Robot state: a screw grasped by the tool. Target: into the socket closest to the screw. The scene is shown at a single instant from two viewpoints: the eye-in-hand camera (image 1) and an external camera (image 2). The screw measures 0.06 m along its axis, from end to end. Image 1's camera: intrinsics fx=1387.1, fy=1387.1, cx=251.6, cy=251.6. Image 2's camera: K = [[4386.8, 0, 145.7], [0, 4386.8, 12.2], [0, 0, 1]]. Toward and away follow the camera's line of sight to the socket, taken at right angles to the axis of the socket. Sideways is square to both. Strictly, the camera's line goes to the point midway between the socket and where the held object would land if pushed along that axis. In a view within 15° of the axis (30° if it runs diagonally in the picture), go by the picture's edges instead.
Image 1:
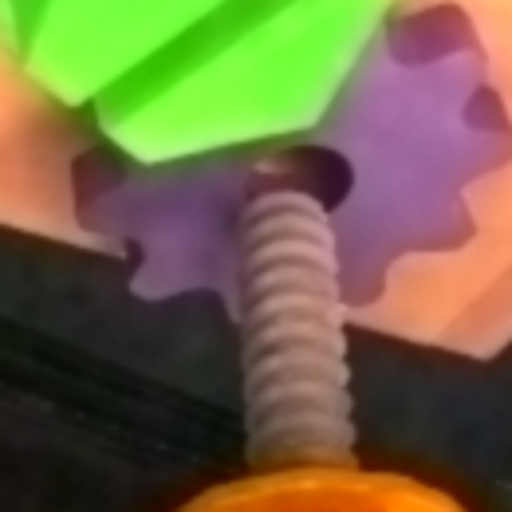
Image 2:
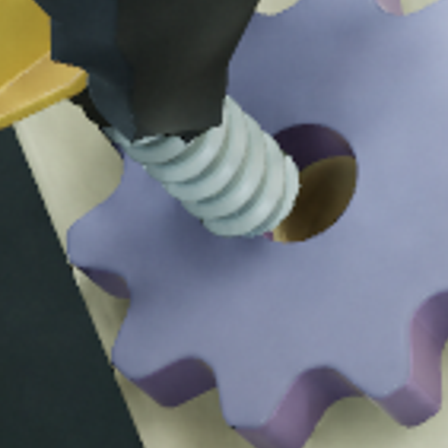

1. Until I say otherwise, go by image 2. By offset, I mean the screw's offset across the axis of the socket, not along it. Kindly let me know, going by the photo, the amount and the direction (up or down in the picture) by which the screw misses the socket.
Down, 3.9 mm

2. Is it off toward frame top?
No

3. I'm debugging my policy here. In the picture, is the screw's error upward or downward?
Downward

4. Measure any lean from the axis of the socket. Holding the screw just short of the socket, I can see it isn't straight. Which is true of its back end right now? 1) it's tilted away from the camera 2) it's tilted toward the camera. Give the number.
1

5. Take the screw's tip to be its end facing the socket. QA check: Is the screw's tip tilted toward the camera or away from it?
The tip is tilted 7° toward the camera.

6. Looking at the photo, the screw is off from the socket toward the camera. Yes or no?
No

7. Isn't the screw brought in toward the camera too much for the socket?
No

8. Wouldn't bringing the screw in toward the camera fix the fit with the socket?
Yes
